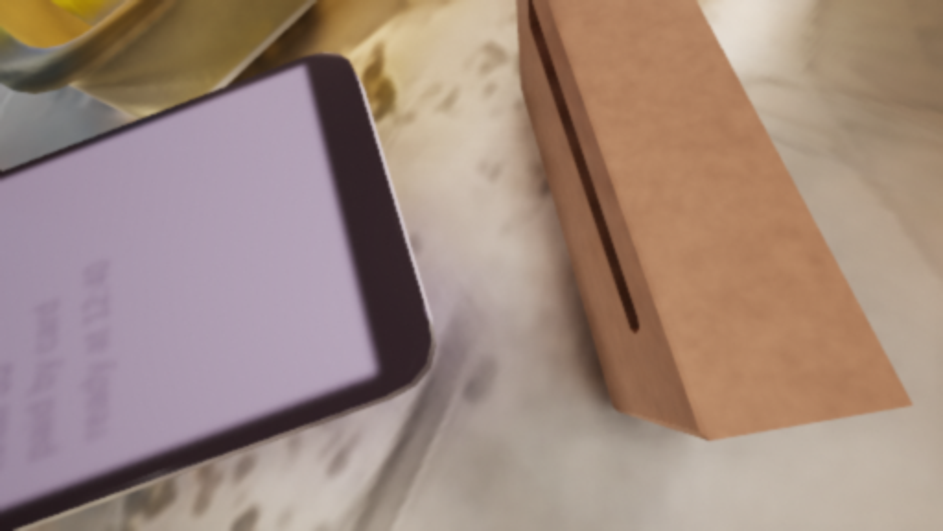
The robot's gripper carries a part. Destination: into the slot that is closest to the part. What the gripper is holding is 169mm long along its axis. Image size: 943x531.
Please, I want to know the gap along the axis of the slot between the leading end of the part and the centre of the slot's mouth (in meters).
0.036 m
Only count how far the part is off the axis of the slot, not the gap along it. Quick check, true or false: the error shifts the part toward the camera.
True
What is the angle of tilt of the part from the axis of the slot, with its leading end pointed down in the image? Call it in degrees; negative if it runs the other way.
-6
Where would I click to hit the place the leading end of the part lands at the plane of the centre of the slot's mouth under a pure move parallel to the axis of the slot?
(579, 137)
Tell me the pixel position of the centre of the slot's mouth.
(572, 143)
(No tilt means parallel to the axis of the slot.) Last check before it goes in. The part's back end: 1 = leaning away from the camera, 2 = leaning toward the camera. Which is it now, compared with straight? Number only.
2
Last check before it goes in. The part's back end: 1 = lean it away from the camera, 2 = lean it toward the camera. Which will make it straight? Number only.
1
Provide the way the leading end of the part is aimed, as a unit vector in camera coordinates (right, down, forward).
[0.94, -0.34, -0.02]
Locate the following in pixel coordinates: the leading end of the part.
(391, 185)
